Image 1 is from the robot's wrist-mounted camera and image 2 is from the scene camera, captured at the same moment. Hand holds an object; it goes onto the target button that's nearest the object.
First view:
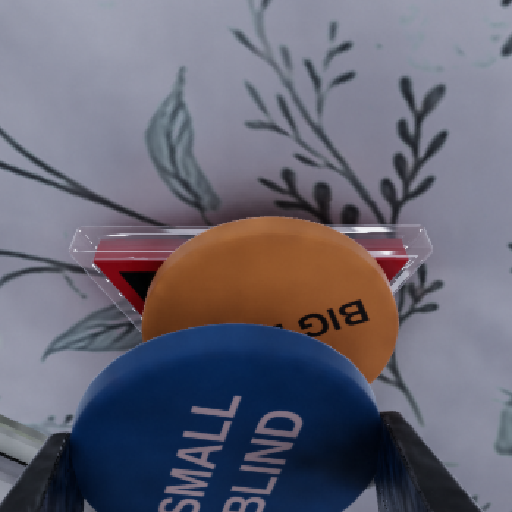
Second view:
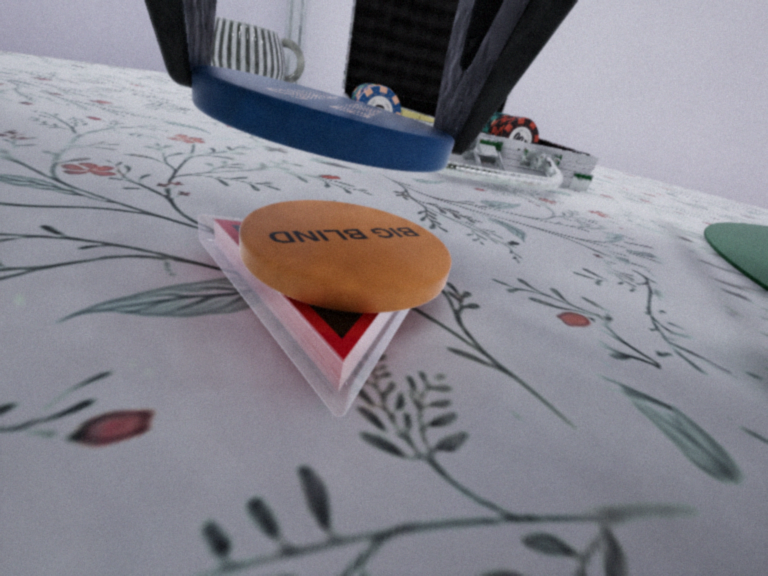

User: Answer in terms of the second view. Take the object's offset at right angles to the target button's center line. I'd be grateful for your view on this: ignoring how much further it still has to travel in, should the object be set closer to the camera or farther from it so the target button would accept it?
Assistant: farther
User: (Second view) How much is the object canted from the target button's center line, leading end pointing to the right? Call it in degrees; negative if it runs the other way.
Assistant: -4
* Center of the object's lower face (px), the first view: [227, 432]
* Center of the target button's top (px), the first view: [270, 338]
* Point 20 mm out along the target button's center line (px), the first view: [274, 425]
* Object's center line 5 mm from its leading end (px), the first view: [228, 459]
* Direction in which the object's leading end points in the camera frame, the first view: [-0.06, -0.53, 0.84]
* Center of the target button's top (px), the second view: [351, 234]
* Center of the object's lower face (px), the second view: [329, 133]
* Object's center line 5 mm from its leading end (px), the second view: [334, 106]
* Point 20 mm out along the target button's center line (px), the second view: [365, 145]
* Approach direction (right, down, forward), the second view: [-0.19, 0.85, 0.49]
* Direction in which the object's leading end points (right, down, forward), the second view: [-0.25, 0.84, 0.48]
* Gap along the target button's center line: 21.1 mm
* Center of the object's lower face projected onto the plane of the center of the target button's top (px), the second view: [318, 230]
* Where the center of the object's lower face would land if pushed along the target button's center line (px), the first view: [230, 339]
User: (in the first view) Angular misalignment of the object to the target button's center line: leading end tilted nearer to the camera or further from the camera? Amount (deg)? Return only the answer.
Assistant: 0 degrees
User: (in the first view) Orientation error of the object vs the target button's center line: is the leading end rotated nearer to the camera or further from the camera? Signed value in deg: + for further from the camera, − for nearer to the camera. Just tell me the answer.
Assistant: 0
